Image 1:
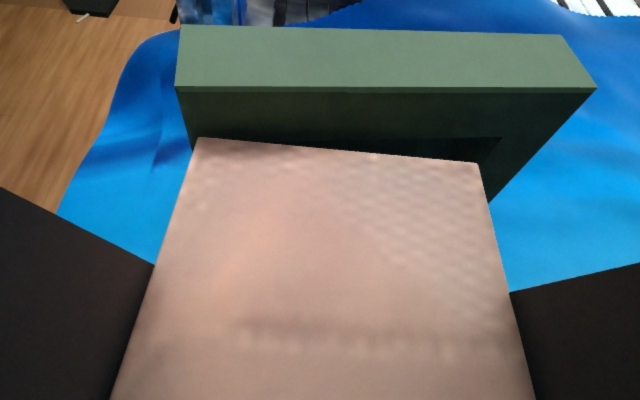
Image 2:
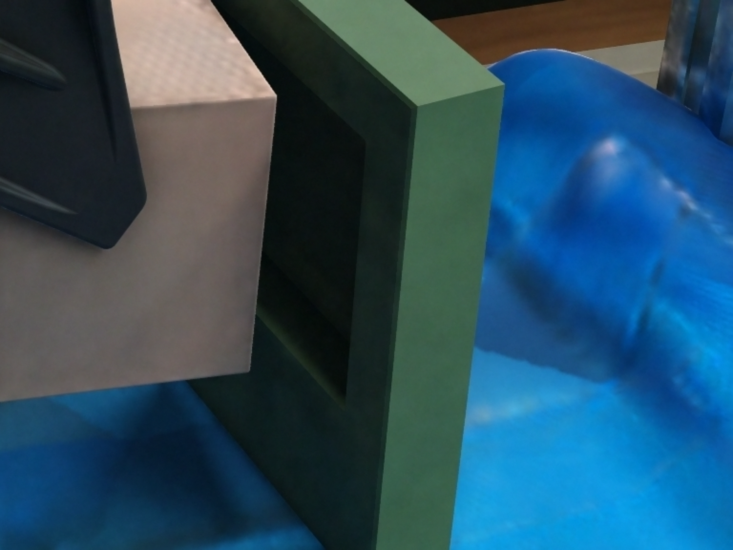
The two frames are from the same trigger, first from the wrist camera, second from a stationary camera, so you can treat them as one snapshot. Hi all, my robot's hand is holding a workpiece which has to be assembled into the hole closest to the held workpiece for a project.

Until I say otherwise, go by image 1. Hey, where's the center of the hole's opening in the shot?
(358, 207)
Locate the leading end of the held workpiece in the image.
(325, 224)
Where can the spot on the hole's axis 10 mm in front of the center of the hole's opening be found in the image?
(364, 238)
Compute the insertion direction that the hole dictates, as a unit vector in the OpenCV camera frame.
[-0.12, -0.85, 0.51]
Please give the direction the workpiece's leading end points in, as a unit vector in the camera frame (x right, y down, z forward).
[0.06, -0.81, 0.58]
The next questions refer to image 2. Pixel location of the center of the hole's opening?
(277, 203)
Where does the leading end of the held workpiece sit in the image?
(216, 162)
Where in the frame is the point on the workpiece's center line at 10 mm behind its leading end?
(166, 167)
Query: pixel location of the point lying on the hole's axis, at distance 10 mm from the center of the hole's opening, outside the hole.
(231, 215)
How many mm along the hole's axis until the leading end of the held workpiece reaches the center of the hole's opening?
7.6 mm
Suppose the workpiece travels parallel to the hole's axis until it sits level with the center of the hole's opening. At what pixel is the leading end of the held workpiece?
(250, 154)
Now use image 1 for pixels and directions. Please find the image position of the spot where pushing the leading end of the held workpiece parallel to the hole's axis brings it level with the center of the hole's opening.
(322, 200)
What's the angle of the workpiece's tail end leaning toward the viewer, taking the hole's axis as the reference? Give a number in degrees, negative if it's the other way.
6
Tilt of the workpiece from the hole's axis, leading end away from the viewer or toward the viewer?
away
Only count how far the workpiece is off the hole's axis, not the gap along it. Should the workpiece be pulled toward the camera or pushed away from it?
pushed
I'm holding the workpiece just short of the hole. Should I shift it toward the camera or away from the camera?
I should shift it away from the camera.
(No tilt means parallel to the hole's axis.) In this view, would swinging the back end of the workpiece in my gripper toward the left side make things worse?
Yes
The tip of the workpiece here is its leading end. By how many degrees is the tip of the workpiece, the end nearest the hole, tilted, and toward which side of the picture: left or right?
9° to the right
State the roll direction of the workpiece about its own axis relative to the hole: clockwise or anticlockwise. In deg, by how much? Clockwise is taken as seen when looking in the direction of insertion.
anticlockwise, 1°
